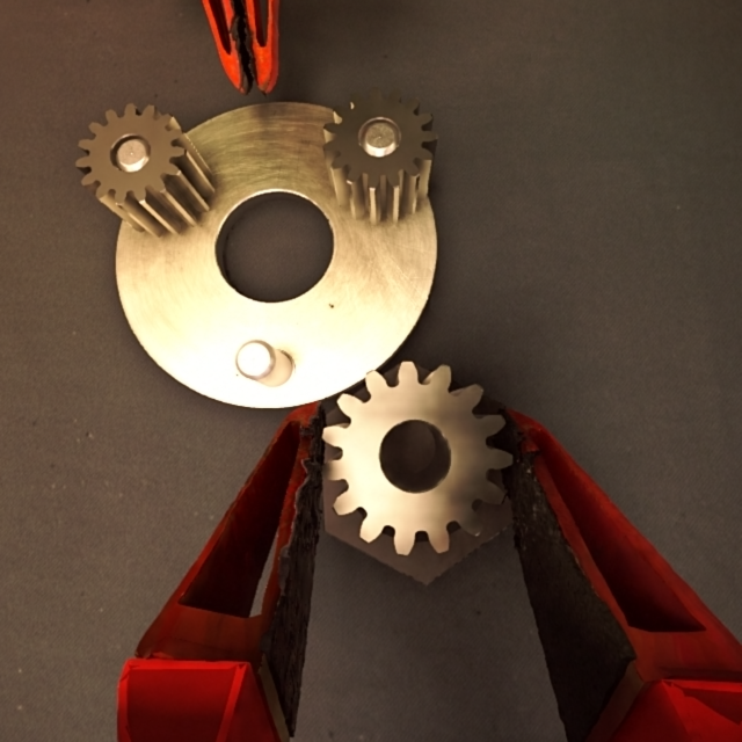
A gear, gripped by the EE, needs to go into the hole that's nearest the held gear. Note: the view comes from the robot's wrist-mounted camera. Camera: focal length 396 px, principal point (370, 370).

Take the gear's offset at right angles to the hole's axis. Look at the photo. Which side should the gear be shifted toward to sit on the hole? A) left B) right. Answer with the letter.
B
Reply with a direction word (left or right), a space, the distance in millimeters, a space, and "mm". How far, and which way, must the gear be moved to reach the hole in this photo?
right 3 mm
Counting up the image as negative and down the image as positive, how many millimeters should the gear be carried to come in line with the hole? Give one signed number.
+7 mm
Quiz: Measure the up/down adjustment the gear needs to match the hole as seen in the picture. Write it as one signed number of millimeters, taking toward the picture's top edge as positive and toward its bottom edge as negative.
-7 mm
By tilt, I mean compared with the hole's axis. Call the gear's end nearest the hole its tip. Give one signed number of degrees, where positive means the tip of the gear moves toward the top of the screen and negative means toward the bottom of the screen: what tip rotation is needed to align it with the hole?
-3
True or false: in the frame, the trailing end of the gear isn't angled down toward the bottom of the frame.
False
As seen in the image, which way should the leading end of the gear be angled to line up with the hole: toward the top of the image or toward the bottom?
bottom
